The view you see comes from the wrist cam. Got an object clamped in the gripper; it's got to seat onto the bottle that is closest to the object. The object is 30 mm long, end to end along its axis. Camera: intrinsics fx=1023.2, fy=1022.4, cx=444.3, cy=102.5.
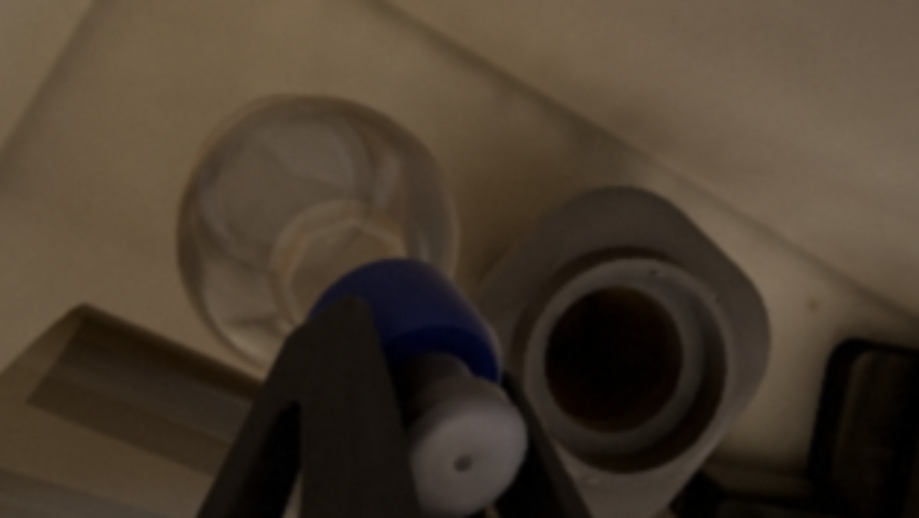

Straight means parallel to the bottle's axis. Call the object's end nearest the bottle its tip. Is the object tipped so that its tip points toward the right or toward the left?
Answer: Its tip points toward the left.
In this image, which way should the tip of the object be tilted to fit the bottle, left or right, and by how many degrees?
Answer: Right, 11 degrees
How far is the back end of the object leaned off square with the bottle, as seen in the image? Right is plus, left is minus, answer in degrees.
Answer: 11°
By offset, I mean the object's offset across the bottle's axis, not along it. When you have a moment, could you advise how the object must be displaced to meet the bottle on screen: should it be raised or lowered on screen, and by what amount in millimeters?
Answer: Raised, 6.7 mm
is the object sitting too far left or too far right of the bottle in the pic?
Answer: too far right
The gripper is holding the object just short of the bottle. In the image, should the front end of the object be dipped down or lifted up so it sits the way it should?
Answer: down
